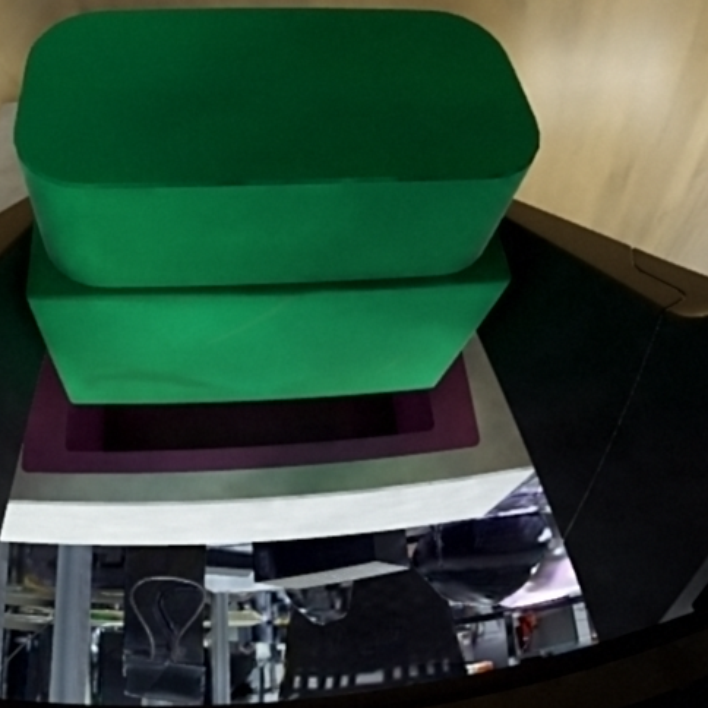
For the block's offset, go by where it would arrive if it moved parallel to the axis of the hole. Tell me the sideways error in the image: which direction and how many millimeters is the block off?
Right, 1.3 mm
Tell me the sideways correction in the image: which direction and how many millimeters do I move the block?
Left, 1.3 mm
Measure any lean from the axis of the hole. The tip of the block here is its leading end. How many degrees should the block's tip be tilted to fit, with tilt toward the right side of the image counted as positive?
5°
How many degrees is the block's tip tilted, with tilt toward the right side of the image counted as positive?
-5°
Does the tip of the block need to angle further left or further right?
Further right
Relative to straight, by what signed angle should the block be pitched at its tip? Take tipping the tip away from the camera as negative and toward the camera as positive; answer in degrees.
+2°
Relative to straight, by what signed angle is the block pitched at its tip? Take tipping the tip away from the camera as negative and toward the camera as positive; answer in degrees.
-2°
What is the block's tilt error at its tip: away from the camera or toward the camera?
The tip is off by 2° away from the camera.
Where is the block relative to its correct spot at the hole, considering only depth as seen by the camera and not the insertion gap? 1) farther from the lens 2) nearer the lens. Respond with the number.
1
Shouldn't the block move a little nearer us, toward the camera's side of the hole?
Yes
